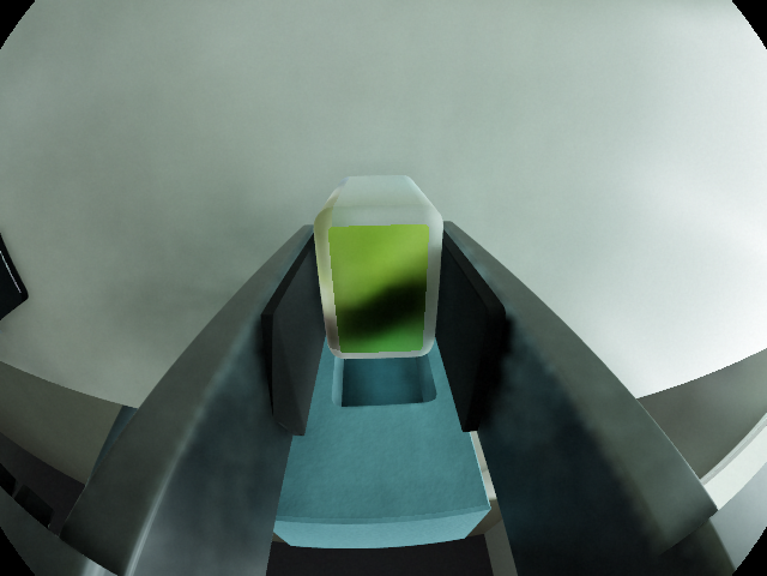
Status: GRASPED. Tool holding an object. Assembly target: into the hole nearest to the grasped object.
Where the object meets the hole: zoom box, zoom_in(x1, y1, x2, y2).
zoom_in(170, 140, 600, 570)
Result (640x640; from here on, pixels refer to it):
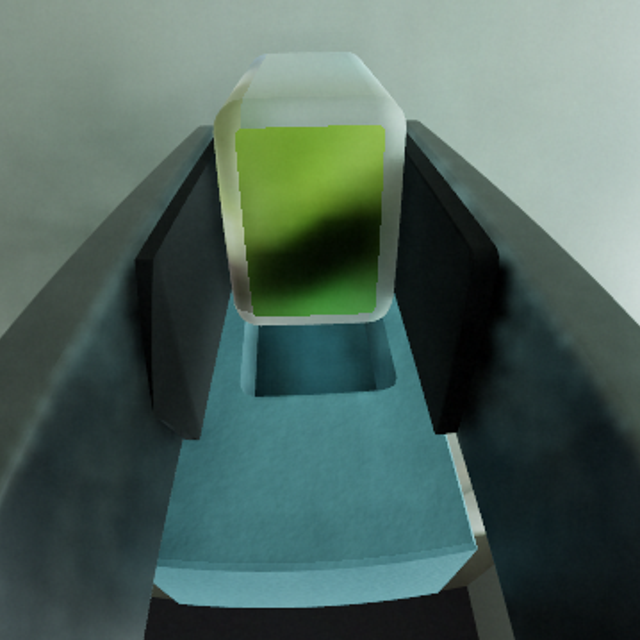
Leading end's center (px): (311, 249)
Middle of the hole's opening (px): (312, 298)
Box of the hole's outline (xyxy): [239, 231, 399, 397]
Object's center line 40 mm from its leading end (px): (307, 84)
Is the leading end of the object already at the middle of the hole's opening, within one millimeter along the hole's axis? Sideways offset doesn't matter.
No
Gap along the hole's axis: 17.6 mm
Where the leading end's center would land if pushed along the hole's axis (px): (312, 303)
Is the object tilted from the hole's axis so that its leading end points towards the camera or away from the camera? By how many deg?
Towards, 3°
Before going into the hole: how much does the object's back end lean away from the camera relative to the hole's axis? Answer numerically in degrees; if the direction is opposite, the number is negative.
3
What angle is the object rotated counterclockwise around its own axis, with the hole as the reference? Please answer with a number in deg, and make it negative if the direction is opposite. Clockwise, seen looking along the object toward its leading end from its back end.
-1
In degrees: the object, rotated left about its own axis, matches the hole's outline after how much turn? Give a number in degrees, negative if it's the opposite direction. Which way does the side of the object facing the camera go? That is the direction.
-1
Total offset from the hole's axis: 1.9 mm
